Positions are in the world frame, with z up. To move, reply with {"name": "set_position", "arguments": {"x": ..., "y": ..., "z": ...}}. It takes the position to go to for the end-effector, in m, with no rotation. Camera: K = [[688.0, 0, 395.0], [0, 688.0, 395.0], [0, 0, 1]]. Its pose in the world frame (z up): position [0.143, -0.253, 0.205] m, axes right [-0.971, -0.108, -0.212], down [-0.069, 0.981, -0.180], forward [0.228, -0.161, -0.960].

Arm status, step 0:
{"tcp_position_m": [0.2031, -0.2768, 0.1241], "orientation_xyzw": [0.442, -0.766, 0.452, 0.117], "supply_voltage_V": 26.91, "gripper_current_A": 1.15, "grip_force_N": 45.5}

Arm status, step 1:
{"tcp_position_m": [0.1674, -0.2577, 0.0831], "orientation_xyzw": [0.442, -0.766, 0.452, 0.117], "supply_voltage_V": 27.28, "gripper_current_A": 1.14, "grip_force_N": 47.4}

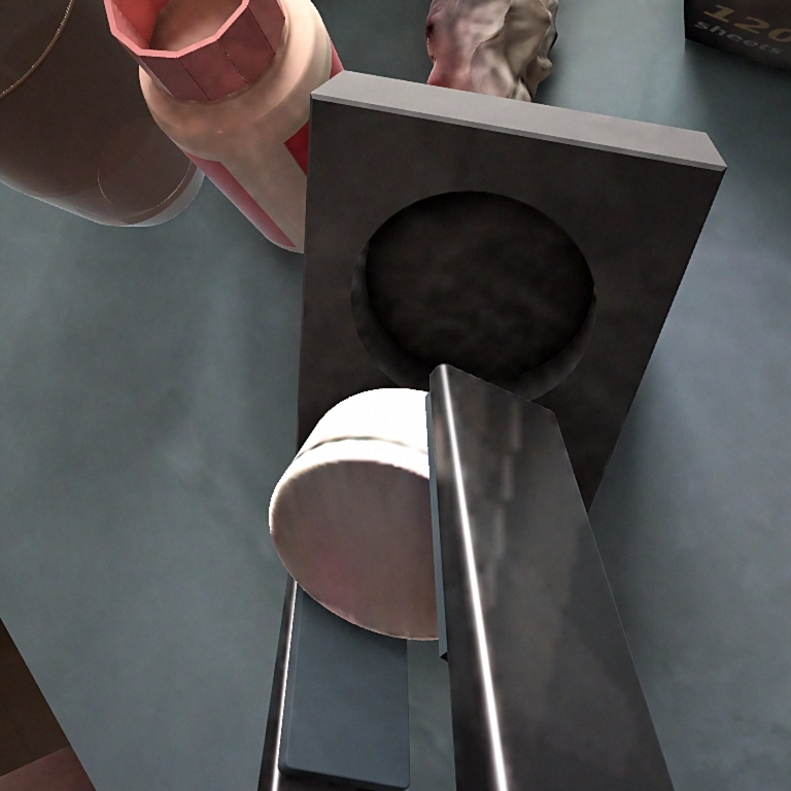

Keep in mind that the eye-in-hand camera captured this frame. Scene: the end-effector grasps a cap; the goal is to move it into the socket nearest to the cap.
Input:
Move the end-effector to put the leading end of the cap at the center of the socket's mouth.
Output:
{"name": "set_position", "arguments": {"x": 0.1599, "y": -0.2887, "z": 0.0874}}
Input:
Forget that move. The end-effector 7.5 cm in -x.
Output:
{"name": "set_position", "arguments": {"x": 0.0924, "y": -0.2577, "z": 0.0831}}
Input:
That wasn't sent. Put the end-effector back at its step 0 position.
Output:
{"name": "set_position", "arguments": {"x": 0.2031, "y": -0.2768, "z": 0.1241}}
